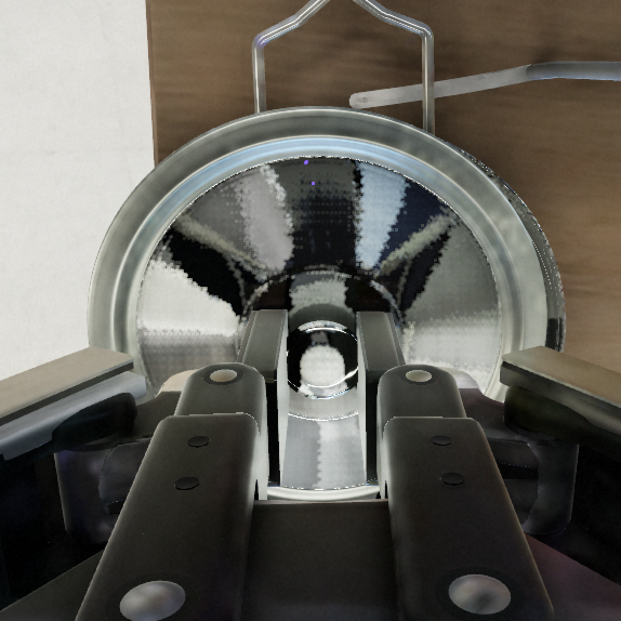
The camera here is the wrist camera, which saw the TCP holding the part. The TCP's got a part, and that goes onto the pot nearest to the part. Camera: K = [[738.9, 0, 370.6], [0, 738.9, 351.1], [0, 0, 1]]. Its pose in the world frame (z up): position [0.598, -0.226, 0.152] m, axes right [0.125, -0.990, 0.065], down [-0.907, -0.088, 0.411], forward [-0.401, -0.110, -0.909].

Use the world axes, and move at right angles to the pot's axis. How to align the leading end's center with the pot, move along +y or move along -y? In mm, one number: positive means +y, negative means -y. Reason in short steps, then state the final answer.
Move right ≈ 5.4 mm, along [0.15, -0.99, 0.00]
Move to the far side ≈ 3.3 mm, along [-0.99, -0.15, 0.00]
y: 5.4 × -0.99 + 3.3 × -0.15 = -5.8 mm
=> -5.8
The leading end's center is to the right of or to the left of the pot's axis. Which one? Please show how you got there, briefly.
Leading end at (321, 339), pot at (347, 350)
Gap along the axis ≈ 0.8 mm
Pushed straight on, it lands at (321, 338)
Its miss has a component of 24.4 px left
Scale that way ≈ 4.5 px/mm
Offset = 24.4 / 4.5 = 5.4 mm
=> left
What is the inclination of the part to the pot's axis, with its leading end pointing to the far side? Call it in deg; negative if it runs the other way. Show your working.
If it were straight, the part would be seen about 23° from end-on
It's seen about 24° from end-on
Its rear end leans 24 - 23 = 1° to the far side, so its leading end points to the near side
=> -1
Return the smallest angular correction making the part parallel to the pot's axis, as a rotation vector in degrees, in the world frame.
[0, 1, 0]
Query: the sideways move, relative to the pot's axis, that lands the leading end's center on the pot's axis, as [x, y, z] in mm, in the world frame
[-2.5, -5.9, 0.0]
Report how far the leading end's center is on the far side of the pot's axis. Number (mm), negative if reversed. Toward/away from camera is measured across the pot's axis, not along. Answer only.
-3.3
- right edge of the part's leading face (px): (511, 330)
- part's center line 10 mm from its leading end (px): (322, 359)
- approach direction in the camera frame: [-0.06, -0.41, 0.91]
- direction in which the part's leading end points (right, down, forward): [-0.06, -0.42, 0.90]
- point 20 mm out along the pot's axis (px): (350, 391)
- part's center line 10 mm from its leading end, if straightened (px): (322, 358)
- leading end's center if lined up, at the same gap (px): (347, 352)
